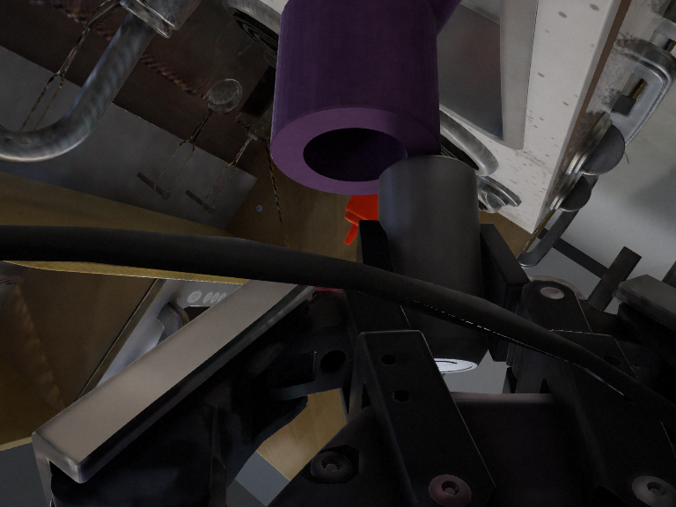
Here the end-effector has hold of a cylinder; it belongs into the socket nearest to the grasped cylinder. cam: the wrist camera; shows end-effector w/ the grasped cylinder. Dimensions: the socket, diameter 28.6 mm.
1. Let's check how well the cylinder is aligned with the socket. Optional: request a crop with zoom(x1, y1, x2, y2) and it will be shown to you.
zoom(240, 30, 650, 440)
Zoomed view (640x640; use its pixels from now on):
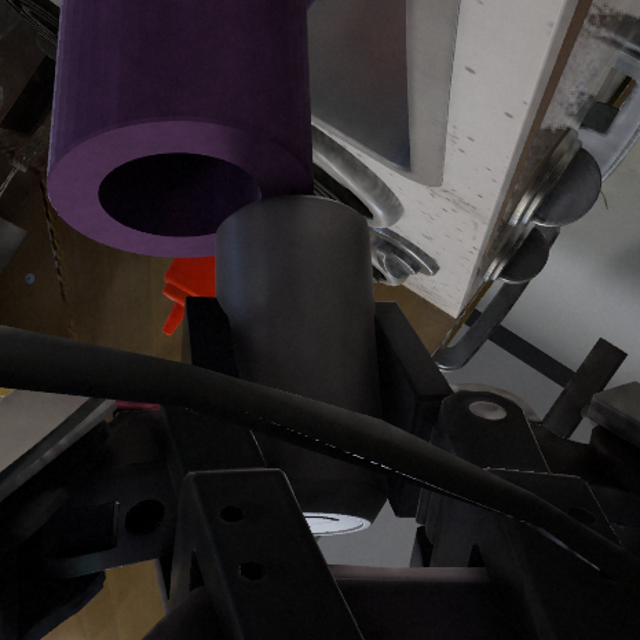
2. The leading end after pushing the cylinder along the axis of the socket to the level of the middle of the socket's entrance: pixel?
(290, 220)
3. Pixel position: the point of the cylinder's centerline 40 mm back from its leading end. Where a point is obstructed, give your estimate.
(299, 439)
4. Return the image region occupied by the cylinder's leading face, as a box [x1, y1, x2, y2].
[217, 189, 366, 259]
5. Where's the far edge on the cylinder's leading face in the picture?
(287, 259)
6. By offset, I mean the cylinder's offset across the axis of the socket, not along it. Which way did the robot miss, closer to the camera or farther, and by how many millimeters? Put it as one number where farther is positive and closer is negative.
+8.8 mm
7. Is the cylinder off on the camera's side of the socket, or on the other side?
the other side
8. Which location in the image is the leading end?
(291, 227)
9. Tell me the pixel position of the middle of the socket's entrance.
(179, 198)
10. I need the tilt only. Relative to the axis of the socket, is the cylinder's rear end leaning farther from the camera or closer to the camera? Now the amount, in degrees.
farther, 1°
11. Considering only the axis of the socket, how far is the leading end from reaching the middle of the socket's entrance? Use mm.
1.3 mm
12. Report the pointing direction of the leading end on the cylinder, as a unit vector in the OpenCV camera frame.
[0.02, -0.94, 0.35]
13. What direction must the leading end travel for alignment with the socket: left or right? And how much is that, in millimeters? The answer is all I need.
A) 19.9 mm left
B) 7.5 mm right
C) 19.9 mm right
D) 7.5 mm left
A
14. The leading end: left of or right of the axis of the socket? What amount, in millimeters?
right, 19.9 mm
